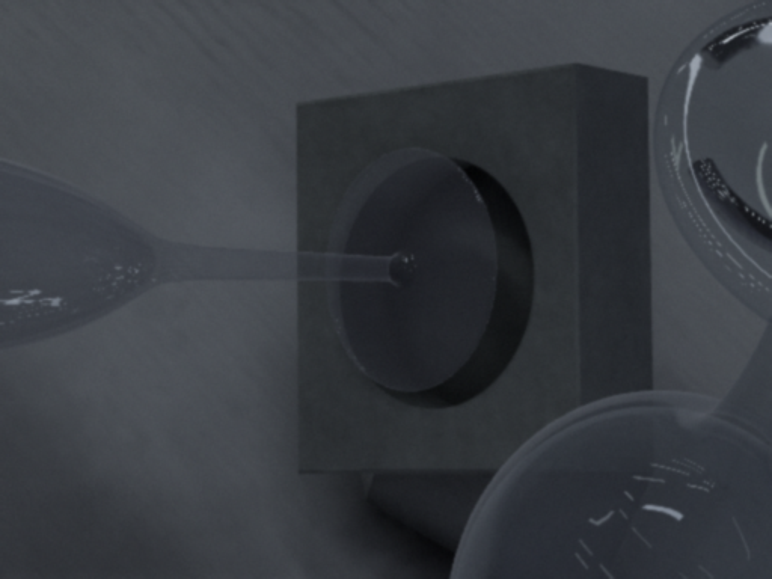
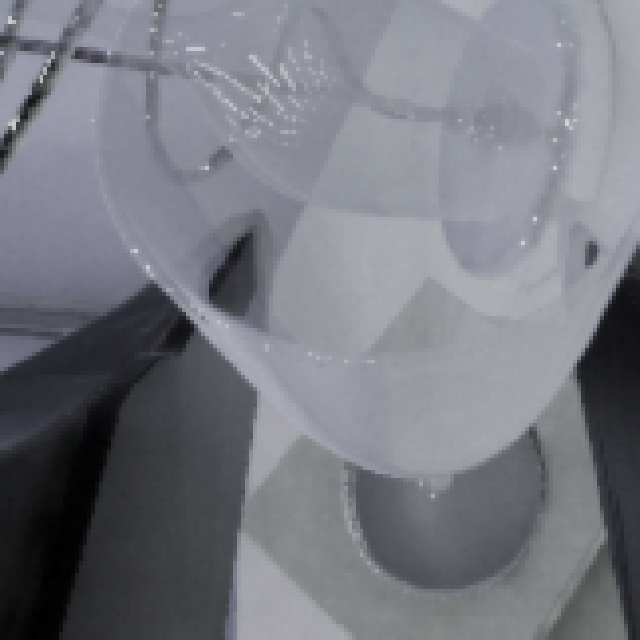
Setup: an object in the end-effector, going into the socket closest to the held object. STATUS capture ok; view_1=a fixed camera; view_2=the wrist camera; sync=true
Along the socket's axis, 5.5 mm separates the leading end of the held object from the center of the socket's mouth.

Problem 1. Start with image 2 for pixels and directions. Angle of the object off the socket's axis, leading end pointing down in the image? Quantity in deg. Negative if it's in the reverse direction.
-2

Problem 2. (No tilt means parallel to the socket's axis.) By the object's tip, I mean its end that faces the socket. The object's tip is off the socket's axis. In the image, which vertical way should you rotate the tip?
Down

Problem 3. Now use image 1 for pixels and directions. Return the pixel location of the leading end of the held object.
(411, 269)

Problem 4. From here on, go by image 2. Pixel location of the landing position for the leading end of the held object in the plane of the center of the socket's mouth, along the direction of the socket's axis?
(443, 486)

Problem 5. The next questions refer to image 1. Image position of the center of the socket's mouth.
(433, 282)

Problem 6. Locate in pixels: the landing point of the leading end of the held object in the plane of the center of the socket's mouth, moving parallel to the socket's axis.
(426, 271)

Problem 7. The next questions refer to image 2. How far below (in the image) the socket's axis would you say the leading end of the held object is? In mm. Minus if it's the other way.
3.7

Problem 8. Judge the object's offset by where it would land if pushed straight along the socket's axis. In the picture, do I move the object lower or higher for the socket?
Move it higher in the picture.

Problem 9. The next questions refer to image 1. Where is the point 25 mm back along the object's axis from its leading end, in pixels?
(332, 267)

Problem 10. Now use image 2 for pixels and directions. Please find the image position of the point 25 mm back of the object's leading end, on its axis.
(439, 463)

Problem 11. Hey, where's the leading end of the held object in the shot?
(441, 482)

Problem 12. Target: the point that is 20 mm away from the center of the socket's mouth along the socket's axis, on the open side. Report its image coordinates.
(435, 455)

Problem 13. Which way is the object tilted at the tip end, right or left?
Left

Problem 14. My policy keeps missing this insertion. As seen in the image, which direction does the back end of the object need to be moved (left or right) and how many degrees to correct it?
Left, 5 degrees

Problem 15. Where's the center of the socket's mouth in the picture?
(443, 472)

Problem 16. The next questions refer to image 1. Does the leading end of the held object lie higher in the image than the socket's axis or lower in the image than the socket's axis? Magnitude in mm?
2.6 mm higher

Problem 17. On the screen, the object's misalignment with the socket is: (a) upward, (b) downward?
(a) upward
